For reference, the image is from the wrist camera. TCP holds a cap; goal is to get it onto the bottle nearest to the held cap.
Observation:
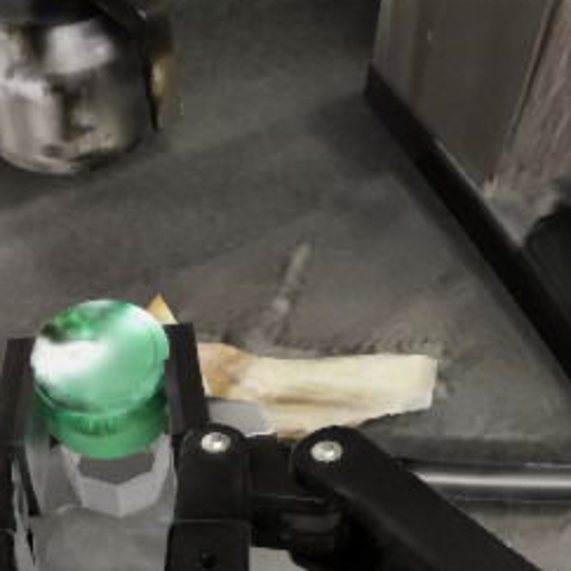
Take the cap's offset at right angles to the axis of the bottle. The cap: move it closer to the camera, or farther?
Closer
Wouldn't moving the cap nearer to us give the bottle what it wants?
Yes
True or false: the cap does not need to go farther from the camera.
True
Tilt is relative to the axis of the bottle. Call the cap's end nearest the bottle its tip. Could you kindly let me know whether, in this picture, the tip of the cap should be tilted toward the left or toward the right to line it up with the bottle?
The tip should be tilted toward the left.
